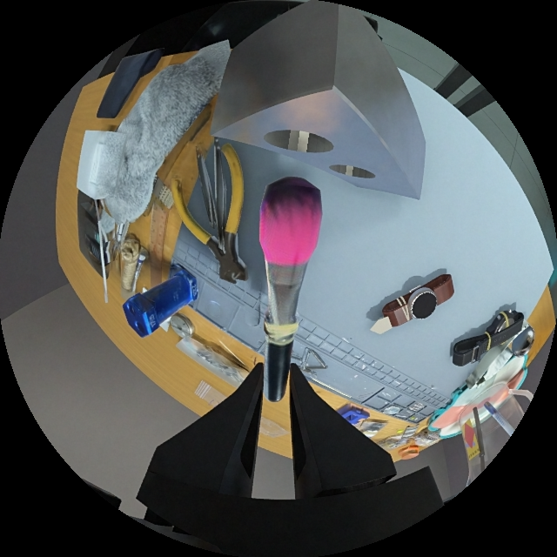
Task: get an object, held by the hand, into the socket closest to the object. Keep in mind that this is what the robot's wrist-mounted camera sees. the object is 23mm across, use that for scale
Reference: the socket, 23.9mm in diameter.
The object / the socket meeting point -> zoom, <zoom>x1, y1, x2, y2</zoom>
<zoom>120, 70, 430, 380</zoom>
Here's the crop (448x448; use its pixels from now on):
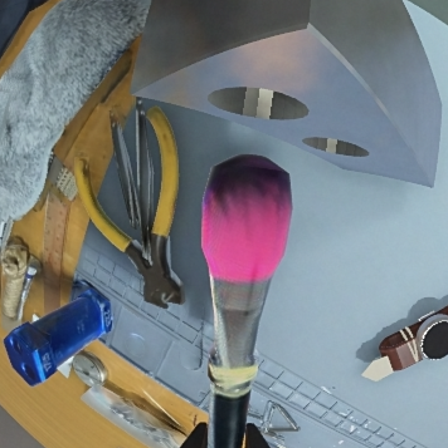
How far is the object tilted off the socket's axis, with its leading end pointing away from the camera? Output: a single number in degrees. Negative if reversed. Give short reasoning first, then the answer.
Leading end at (251, 156)
50 mm back along its center line: (235, 334)
If it were straight, that would be at (225, 332)
The difference has a component of 0.8 px closer to the camera
At about 1.63 px/mm, that's 0.8 / 1.63 = 0.5 mm
Its back end leans asin(0.5 / 50) = 1° that way, so its leading end points farther from the camera
Final answer: 1
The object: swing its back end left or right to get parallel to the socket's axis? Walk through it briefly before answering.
Leading end at (251, 156)
50 mm back along its center line: (235, 334)
If it were straight, that would be at (225, 332)
The difference has a component of 10.7 px right
At about 3.37 px/mm, that's 10.7 / 3.37 = 3.2 mm
Its back end leans asin(3.2 / 50) = 4° that way, so its leading end points left
Final answer: Left
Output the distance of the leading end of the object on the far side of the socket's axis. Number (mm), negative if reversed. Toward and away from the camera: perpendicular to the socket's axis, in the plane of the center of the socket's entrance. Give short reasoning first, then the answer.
Leading end at (251, 156), socket at (258, 105)
Gap along the axis ≈ 12.7 mm
Pushed straight in, it lands at (258, 110)
Its miss has a component of 5.2 px farther from the camera
Scale that way ≈ 1.13 px/mm
Offset = 5.2 / 1.13 = 4.6 mm
Final answer: 4.6
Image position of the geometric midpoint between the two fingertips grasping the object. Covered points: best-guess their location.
(226, 433)
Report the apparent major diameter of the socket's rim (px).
102
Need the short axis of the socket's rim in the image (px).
29
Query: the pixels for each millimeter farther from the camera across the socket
1.2
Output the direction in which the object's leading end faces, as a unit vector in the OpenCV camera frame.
[0.07, -0.92, -0.37]
